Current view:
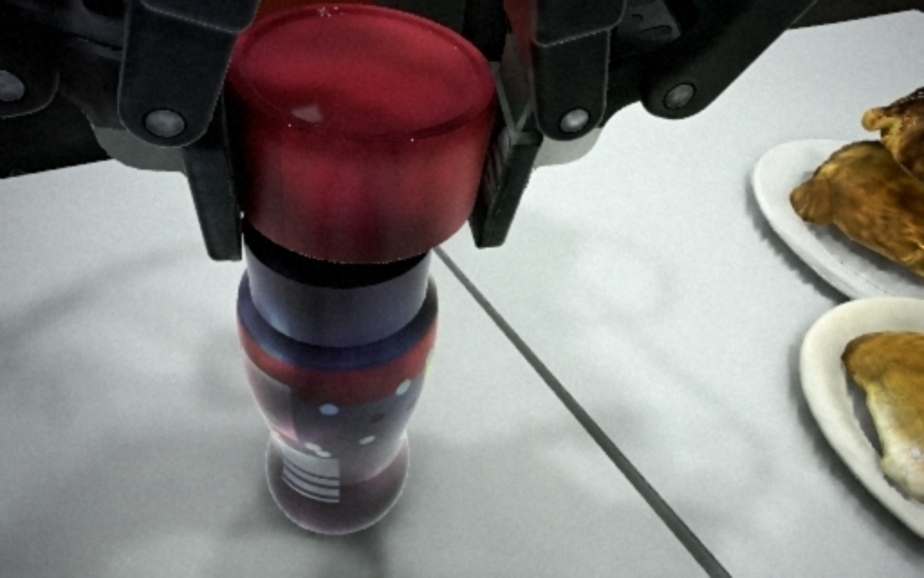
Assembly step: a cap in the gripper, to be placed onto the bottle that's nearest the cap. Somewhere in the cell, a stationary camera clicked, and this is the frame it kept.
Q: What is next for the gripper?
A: Swing the cap's top 3° away from the viewer, pivoting on its lower end. Move the cap 4 mm to the left and 4 mm toward the viewer. Then slide it straight on.
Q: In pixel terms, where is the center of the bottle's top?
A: (341,221)
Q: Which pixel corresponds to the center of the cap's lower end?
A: (359,180)
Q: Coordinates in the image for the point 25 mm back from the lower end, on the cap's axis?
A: (365,74)
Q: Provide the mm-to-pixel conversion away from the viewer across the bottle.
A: 2.9
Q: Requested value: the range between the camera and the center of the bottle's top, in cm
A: 14.1 cm
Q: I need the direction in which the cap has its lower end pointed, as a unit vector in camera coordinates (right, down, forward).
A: [-0.17, 0.67, 0.72]
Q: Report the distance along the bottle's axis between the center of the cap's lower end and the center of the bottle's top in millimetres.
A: 8 mm
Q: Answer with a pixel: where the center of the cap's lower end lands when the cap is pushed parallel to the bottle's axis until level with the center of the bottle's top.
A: (358,211)
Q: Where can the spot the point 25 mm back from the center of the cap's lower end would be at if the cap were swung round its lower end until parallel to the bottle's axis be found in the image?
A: (363,71)
